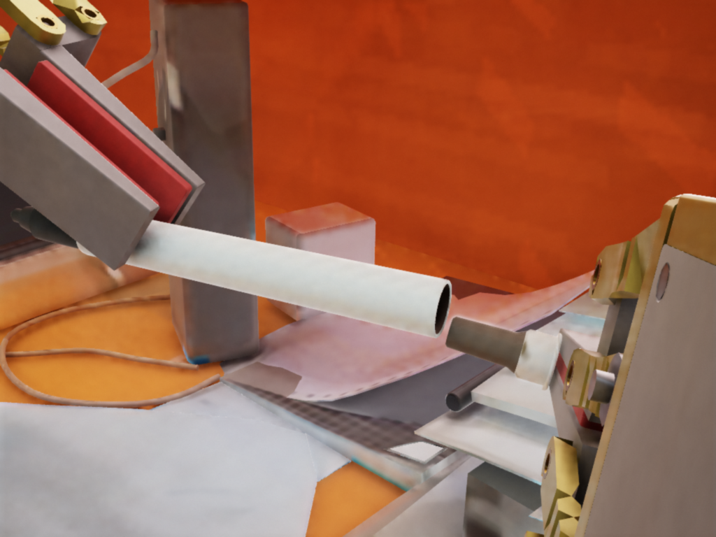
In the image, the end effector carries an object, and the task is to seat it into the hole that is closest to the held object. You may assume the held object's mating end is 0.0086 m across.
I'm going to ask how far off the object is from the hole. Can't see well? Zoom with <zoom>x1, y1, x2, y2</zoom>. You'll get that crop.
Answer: <zoom>390, 240, 570, 420</zoom>
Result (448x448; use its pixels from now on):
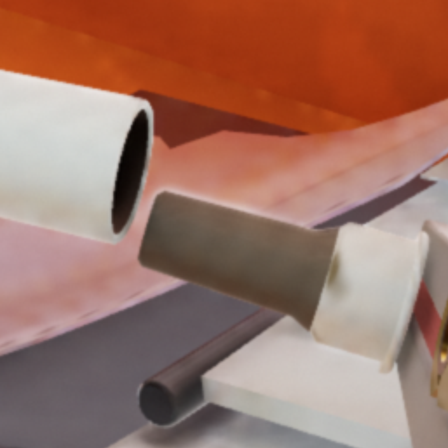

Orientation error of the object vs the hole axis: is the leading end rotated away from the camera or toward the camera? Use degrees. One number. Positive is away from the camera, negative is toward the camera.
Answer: -9

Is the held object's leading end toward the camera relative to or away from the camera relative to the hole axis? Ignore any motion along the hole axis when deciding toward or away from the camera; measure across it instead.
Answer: Away

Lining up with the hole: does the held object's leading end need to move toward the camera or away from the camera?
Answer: Toward

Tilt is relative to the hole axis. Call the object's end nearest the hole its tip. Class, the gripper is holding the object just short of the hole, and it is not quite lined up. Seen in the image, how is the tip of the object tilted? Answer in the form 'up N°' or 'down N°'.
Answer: up 4°

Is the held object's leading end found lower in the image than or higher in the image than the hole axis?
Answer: Lower

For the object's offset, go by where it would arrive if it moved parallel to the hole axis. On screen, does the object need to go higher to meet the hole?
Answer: Yes

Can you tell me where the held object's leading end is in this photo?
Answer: (147, 226)

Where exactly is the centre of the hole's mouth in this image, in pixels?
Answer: (131, 172)

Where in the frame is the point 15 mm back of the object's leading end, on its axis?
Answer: (289, 268)

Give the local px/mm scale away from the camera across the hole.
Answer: 2.2

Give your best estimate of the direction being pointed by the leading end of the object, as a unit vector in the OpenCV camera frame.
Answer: [-0.95, -0.28, 0.17]

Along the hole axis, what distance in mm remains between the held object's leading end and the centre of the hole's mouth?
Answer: 1.3 mm

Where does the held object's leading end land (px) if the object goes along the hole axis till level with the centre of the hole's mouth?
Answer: (135, 224)

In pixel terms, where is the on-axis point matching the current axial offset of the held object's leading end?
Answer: (144, 174)
